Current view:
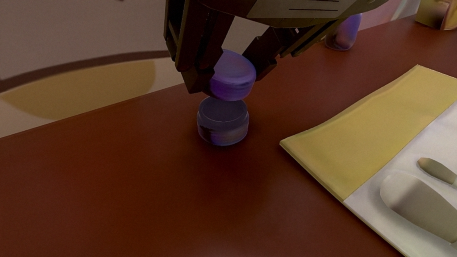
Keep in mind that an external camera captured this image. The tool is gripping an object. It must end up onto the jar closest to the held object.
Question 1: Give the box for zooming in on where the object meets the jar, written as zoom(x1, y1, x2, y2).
zoom(170, 40, 270, 140)
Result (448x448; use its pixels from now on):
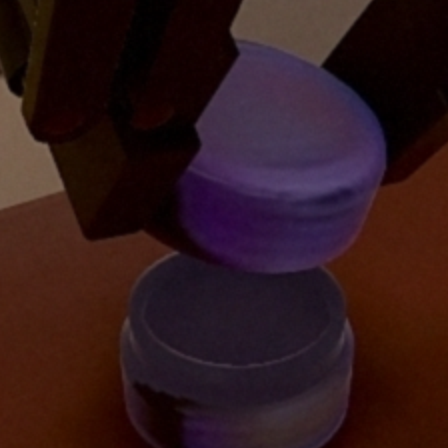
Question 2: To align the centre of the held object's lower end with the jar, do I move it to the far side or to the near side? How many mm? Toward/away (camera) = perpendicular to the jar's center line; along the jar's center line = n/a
0 mm
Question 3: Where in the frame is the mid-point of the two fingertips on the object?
(236, 140)
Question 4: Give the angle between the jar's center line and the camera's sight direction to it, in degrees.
53°
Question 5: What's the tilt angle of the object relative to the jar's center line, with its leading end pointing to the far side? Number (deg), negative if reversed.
6
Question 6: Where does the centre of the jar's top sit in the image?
(237, 301)
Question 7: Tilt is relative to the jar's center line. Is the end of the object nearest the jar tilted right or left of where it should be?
left
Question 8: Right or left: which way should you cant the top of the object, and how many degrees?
Left, 13 degrees
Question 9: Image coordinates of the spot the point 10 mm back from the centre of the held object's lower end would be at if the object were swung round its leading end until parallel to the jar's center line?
(234, 108)
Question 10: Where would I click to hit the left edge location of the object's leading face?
(99, 152)
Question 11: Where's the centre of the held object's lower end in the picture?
(234, 179)
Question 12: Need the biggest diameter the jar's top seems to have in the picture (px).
219 px
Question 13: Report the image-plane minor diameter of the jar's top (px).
133 px
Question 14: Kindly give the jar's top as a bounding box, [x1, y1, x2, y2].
[127, 239, 346, 373]
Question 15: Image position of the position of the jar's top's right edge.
(347, 302)
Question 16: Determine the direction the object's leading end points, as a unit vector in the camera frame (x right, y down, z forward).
[-0.25, 0.65, 0.72]
